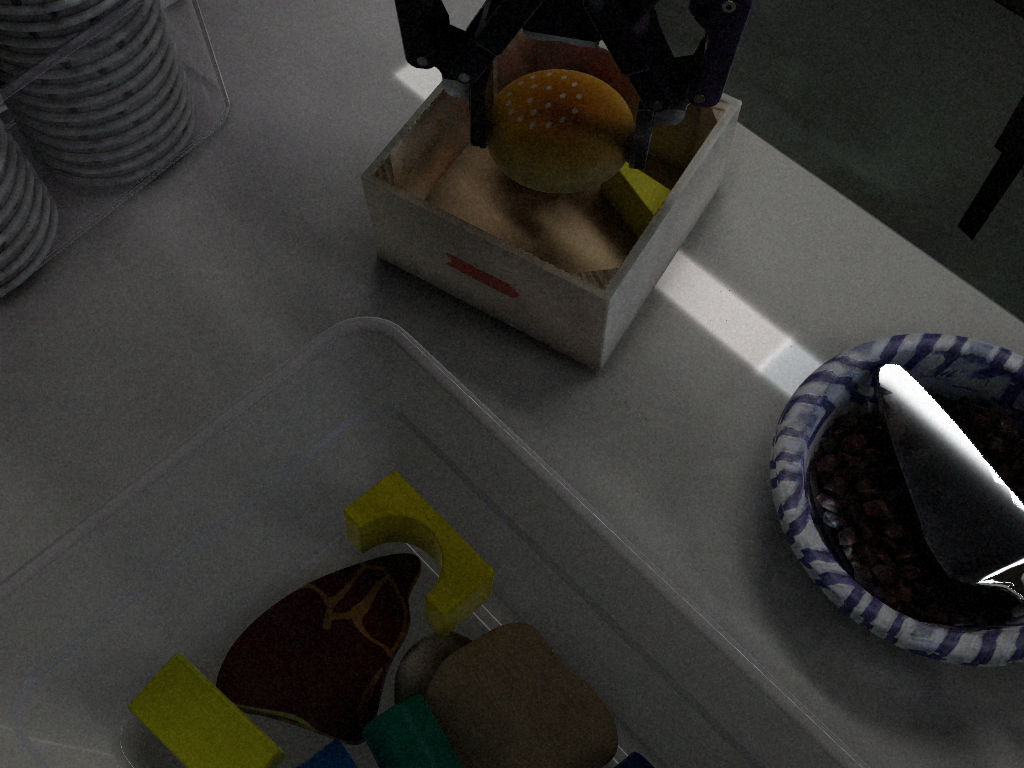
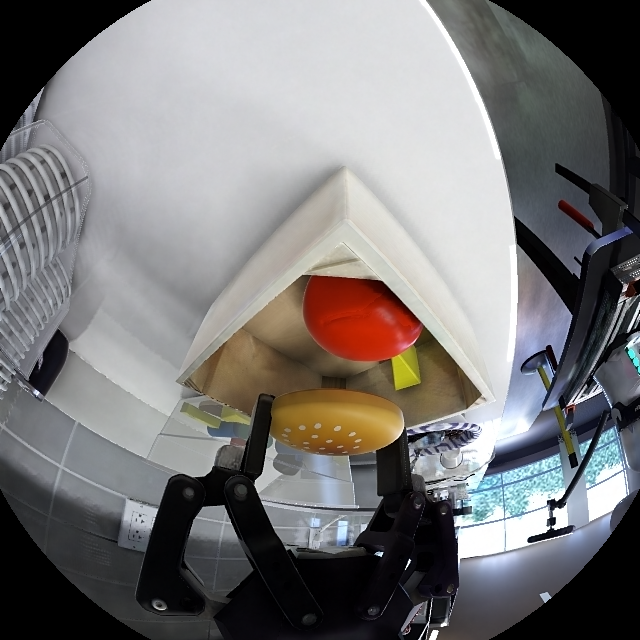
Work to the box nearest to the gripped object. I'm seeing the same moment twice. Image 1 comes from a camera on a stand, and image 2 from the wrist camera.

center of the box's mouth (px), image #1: (554, 138)
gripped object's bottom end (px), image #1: (559, 137)
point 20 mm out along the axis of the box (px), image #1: (555, 109)
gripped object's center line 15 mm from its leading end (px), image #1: (560, 114)
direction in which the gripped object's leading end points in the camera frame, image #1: [0.00, 0.49, 0.87]
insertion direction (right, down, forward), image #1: [0.01, 0.47, 0.88]
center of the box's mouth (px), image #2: (333, 402)
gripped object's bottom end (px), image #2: (334, 417)
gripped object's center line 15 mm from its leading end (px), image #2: (332, 445)
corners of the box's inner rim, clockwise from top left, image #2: (181, 382), (342, 241), (487, 401), (330, 444)
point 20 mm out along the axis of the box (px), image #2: (330, 440)
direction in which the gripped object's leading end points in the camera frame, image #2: [0.08, -0.72, 0.69]
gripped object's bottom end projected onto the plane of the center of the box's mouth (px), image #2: (335, 406)
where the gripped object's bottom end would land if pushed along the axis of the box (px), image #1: (558, 146)
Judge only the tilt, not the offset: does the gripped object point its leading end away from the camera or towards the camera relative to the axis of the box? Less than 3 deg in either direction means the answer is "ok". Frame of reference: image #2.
ok
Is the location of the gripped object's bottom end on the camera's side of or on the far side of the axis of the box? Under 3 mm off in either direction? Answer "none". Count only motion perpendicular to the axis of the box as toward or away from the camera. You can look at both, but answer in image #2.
far side
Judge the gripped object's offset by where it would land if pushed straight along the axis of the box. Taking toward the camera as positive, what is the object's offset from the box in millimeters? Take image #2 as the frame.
-5.1 mm
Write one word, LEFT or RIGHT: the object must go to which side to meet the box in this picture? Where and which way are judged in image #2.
LEFT
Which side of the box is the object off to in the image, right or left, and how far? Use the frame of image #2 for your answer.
Right, 1.0 mm
